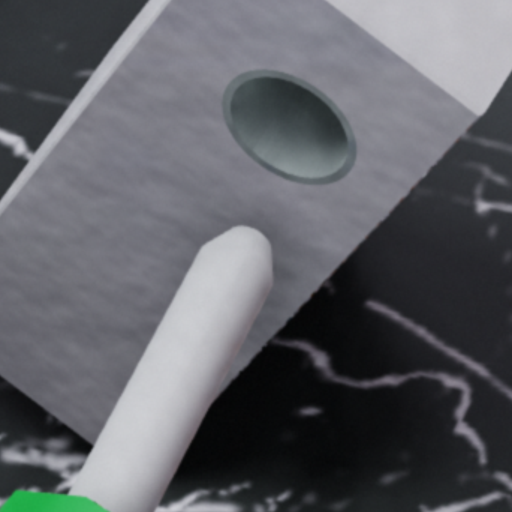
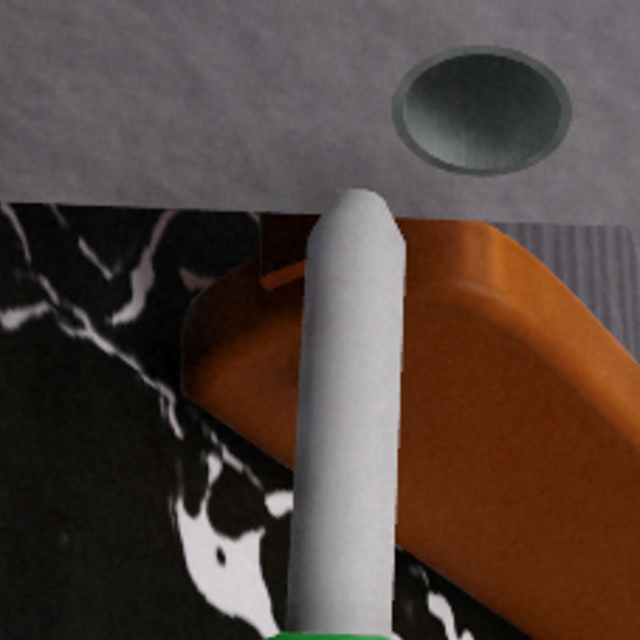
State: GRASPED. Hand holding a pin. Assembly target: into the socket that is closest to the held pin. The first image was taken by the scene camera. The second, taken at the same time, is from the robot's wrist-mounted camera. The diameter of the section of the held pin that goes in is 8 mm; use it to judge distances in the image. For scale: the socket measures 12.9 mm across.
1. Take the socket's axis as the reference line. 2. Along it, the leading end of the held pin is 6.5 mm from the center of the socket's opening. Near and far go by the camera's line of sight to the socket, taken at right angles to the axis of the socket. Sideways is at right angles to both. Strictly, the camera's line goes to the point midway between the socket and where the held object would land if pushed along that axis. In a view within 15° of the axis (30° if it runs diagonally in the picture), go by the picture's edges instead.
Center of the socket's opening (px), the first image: [289, 127]
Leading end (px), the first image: [250, 240]
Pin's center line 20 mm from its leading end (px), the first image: [174, 384]
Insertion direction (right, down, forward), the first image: [0.45, -0.64, 0.62]
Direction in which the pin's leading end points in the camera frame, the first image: [0.38, -0.68, 0.62]
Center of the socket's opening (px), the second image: [481, 113]
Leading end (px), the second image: [358, 204]
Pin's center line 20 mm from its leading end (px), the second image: [348, 418]
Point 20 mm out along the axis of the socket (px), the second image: [474, 312]
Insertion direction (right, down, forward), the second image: [0.04, -0.92, 0.40]
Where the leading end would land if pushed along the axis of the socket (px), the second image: [362, 142]
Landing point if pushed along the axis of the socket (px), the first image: [278, 198]
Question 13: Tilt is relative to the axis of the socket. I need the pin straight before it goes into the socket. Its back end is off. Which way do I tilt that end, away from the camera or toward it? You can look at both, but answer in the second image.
Toward the camera.
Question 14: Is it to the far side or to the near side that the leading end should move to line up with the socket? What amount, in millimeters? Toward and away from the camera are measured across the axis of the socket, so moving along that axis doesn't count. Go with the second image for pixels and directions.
4.2 mm to the near side
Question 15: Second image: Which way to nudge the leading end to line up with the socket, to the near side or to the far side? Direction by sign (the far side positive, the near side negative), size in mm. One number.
-4.2
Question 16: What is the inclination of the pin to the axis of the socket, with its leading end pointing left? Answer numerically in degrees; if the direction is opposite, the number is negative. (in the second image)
0.7
